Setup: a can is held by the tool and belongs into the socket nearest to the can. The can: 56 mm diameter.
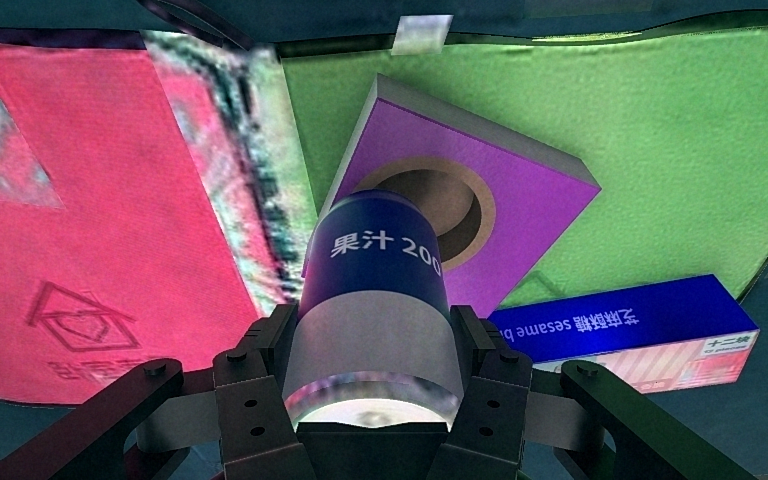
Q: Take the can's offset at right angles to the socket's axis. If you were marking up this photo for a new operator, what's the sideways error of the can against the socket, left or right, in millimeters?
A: Left, 21.3 mm
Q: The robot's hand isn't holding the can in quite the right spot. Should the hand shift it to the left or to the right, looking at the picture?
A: It should shift it to the right.
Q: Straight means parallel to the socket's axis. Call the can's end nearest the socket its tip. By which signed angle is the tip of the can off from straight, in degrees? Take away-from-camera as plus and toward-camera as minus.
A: +2°
